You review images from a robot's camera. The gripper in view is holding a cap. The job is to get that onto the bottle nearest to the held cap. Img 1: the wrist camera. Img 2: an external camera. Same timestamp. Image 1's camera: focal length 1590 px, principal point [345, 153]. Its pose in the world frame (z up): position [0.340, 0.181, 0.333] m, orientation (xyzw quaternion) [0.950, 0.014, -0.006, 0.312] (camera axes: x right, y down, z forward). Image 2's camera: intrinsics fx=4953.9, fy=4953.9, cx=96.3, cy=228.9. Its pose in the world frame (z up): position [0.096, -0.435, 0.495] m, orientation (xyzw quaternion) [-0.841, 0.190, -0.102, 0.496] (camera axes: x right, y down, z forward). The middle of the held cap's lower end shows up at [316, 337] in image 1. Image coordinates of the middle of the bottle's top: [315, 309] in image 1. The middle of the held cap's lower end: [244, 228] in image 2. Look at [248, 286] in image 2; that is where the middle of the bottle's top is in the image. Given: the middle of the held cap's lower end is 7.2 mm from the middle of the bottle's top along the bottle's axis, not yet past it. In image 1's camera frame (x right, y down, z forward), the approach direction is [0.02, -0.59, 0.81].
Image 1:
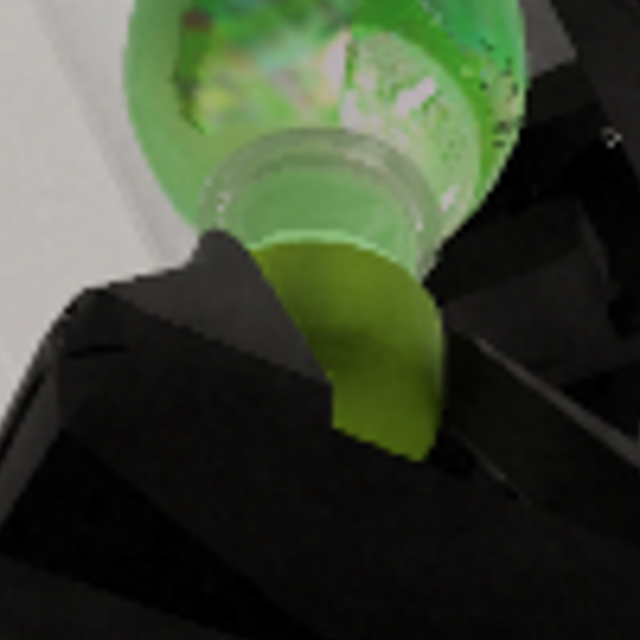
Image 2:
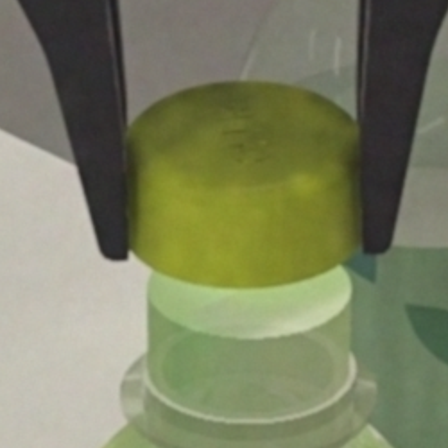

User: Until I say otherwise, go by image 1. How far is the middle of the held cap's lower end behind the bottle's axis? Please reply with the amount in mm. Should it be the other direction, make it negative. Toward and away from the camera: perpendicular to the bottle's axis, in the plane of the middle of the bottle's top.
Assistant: -2.0
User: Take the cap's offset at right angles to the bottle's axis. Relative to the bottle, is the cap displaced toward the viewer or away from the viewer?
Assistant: Toward the viewer
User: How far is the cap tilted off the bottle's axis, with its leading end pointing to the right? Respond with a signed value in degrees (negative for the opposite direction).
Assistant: 1
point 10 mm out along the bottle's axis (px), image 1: [312, 365]
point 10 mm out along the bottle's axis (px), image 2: [248, 216]
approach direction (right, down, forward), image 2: [0.02, 0.87, 0.49]
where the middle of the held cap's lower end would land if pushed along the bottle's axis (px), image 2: [244, 278]
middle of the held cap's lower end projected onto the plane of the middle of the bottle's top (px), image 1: [318, 297]
